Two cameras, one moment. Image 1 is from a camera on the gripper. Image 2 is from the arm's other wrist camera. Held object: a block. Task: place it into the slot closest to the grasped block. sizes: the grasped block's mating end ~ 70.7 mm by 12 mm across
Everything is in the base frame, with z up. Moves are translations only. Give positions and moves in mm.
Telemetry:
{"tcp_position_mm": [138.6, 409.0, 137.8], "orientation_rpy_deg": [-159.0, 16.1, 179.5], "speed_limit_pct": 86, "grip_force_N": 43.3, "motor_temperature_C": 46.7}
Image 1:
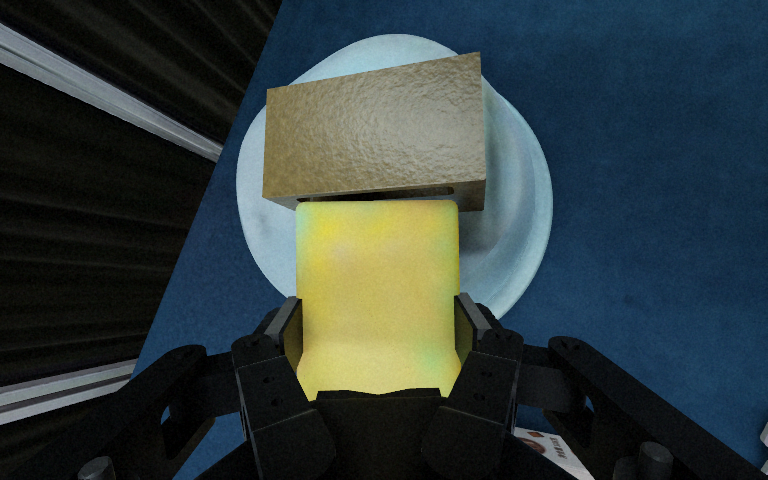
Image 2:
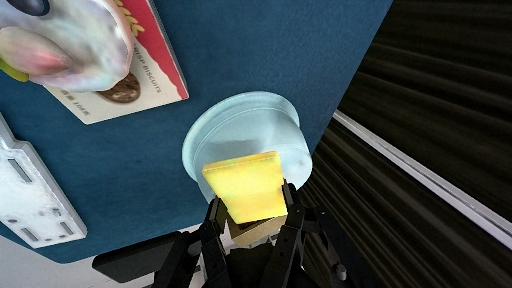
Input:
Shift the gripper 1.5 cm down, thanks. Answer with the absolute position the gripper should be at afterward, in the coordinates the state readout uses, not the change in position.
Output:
[138.6, 409.0, 122.8]
